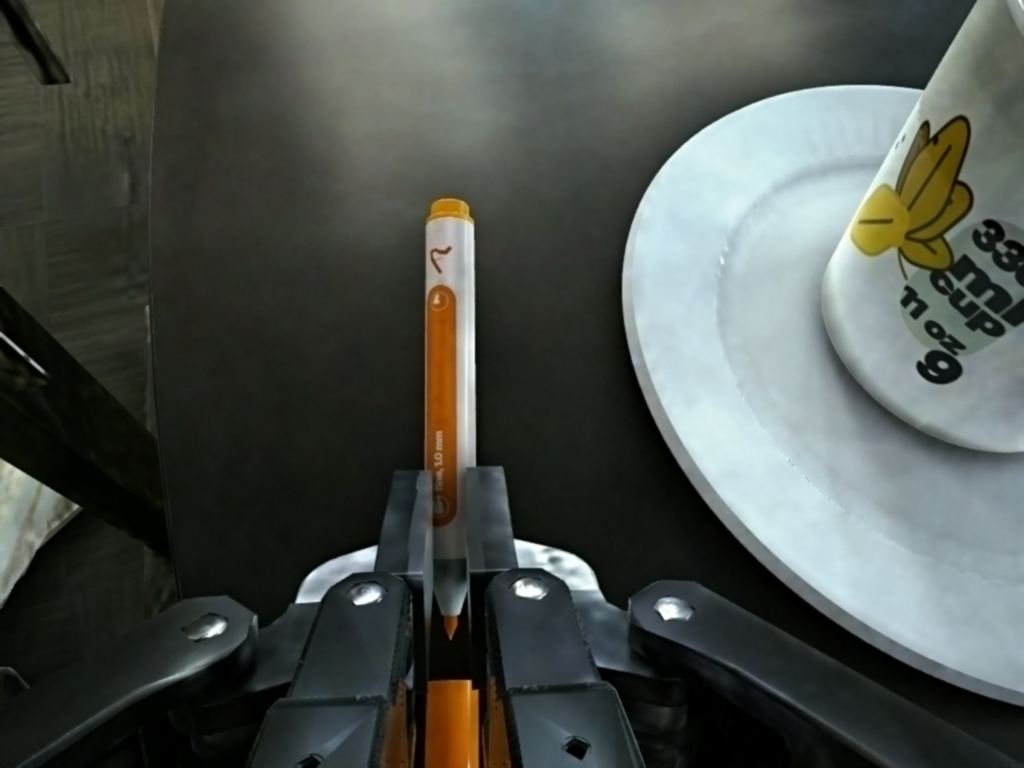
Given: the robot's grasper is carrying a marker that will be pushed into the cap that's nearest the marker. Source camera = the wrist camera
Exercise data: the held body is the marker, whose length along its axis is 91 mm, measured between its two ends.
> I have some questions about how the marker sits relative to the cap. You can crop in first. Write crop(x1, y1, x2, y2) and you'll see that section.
crop(310, 480, 550, 720)
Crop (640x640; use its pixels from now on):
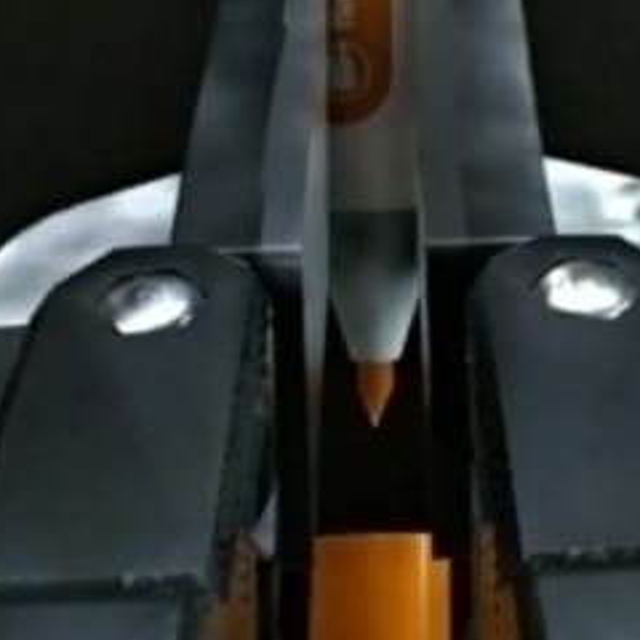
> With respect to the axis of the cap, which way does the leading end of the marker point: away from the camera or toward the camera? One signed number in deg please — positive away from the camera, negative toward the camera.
18
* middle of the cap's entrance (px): (381, 538)
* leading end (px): (375, 428)
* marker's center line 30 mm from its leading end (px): (374, 17)
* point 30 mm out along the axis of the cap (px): (386, 146)
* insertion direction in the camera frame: [0.03, 0.88, -0.47]
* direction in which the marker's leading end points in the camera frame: [0.02, 0.99, -0.16]
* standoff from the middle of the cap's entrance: 6.9 mm
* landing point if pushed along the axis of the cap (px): (373, 531)
